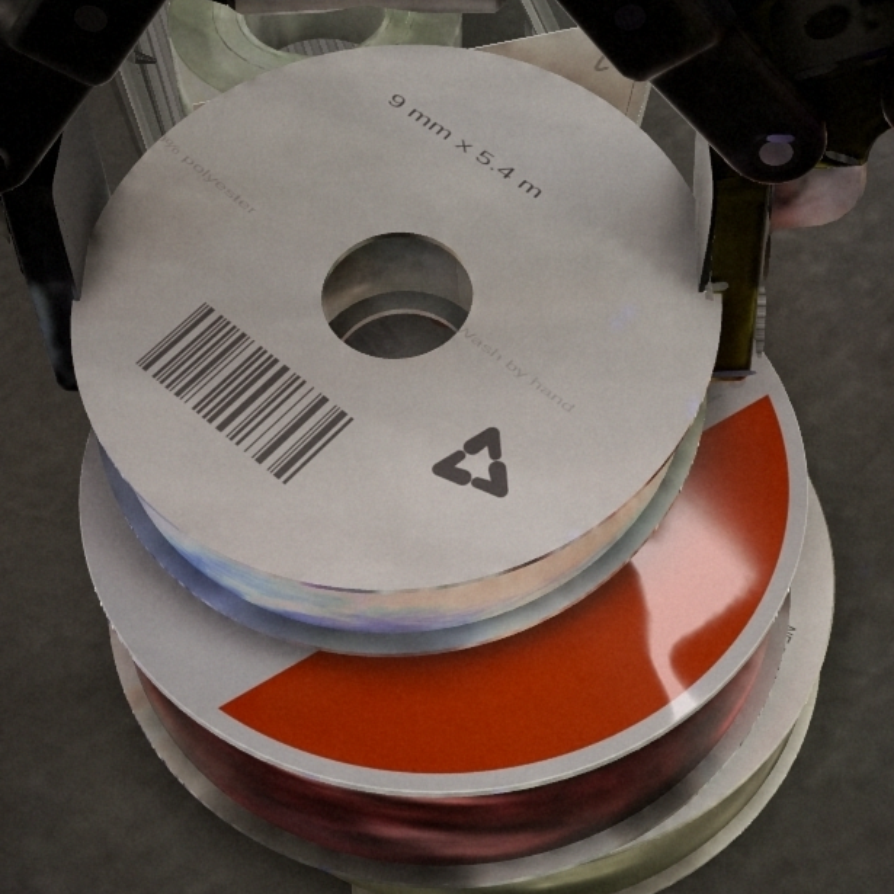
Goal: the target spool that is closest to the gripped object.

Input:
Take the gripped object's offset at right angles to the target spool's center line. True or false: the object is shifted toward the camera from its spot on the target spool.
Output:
False

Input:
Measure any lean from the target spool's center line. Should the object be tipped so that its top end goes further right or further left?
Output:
right

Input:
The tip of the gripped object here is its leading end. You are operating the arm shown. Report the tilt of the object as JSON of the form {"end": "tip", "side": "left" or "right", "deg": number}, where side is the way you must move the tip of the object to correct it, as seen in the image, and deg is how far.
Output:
{"end": "tip", "side": "left", "deg": 2}

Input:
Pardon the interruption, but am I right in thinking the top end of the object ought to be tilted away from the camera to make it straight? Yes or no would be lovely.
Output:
Yes

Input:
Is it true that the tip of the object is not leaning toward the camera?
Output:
Yes

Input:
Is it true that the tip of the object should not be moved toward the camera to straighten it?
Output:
No

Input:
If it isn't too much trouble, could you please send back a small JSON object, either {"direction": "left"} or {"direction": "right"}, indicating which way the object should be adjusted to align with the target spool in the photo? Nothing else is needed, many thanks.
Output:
{"direction": "right"}
